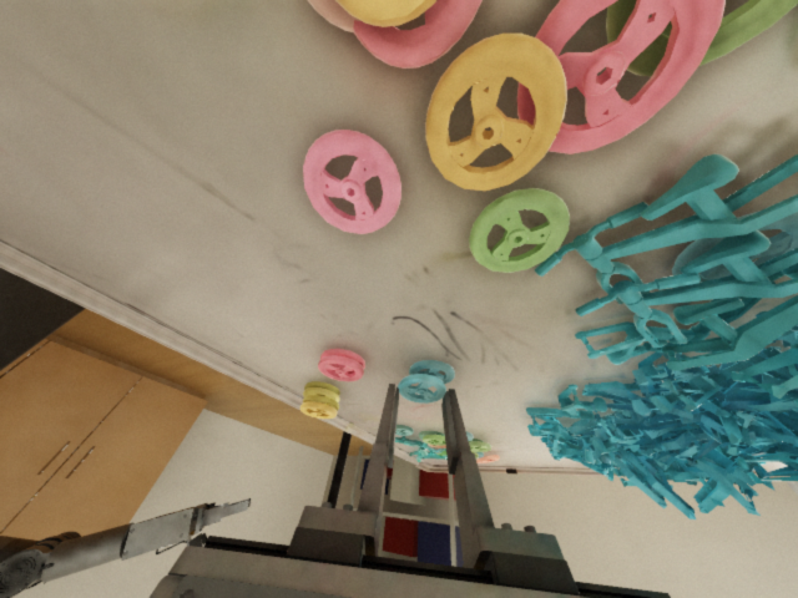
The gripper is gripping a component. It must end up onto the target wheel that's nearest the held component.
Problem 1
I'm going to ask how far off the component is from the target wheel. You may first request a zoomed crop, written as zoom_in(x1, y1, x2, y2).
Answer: zoom_in(370, 310, 500, 440)
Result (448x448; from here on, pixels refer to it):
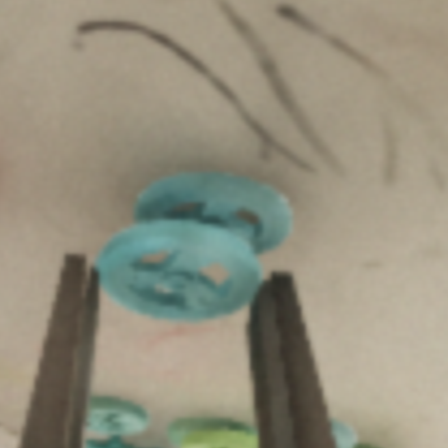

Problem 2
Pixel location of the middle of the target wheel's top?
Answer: (211, 230)

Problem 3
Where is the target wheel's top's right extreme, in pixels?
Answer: (291, 235)

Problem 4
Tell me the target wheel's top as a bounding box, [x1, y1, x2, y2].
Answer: [134, 192, 290, 264]

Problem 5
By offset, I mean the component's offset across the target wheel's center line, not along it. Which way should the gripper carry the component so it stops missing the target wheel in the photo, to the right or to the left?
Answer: It should carry it to the right.

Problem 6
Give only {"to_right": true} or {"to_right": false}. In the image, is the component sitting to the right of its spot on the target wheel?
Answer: {"to_right": false}

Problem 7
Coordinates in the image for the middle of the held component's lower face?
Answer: (178, 261)

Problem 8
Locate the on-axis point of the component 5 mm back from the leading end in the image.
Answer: (178, 286)

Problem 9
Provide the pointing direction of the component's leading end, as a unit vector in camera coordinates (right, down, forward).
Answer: [0.09, -0.63, 0.77]

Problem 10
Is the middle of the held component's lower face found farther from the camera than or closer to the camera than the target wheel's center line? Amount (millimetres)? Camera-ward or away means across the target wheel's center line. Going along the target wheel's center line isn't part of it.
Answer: 0.2 mm farther

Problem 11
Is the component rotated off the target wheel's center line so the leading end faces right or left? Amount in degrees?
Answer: 1° left

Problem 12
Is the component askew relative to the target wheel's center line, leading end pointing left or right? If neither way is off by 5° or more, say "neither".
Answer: neither

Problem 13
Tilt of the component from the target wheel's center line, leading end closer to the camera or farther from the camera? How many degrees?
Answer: 7° farther

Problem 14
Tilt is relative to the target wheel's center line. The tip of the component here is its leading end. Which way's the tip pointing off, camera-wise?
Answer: Away from the camera.

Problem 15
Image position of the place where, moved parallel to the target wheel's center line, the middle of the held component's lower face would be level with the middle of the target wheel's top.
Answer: (179, 229)
